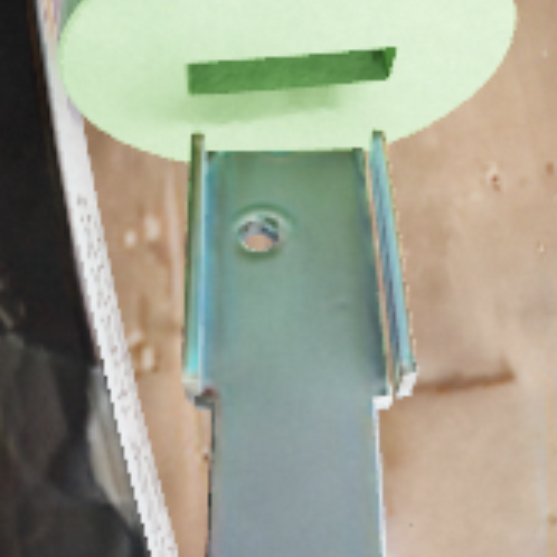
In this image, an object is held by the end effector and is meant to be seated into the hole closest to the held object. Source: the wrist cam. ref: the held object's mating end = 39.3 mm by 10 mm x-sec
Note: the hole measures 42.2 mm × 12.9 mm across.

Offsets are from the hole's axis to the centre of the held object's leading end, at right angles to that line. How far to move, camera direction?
12 mm toward the camera.

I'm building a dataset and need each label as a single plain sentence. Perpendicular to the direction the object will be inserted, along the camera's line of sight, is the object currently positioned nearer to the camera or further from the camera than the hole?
It is positioned further from the camera.

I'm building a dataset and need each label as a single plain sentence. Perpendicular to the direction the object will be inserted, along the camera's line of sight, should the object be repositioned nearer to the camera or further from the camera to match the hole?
It should be repositioned nearer to the camera.

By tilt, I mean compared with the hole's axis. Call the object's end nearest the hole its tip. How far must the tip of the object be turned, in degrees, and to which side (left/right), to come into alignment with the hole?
3 degrees, left

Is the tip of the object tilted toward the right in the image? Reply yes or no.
yes

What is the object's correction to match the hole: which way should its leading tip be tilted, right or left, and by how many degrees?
Left, 3 degrees

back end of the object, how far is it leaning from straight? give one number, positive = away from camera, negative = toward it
-14°

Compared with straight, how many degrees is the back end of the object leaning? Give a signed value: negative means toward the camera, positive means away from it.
-14°

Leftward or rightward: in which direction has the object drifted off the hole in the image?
Leftward

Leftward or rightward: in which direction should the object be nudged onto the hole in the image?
Rightward
